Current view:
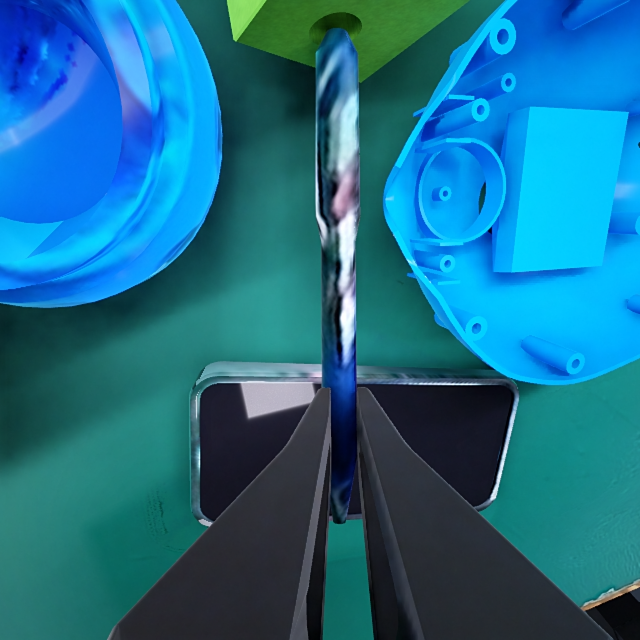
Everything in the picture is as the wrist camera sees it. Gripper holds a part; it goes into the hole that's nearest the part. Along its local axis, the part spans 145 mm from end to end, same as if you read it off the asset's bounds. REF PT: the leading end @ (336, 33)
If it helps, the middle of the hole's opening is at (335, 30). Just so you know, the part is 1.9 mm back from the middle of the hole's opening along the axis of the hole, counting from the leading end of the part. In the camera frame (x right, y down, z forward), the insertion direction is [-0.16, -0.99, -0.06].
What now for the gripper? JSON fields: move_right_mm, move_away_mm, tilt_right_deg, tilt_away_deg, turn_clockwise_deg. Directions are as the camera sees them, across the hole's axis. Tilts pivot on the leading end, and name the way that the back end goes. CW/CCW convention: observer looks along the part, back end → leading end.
{"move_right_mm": -0.3, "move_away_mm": 1.9, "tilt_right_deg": 9, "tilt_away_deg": 0, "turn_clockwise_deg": 0}
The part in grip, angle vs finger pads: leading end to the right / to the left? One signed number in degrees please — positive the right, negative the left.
0
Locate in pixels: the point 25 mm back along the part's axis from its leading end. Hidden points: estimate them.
(337, 125)
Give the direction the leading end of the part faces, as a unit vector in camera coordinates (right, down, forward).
[-0.01, -1.00, -0.08]
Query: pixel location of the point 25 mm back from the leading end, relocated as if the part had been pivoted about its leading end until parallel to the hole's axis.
(350, 123)
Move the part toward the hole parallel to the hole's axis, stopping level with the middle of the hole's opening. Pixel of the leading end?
(335, 26)
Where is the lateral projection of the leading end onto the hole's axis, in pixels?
(336, 37)
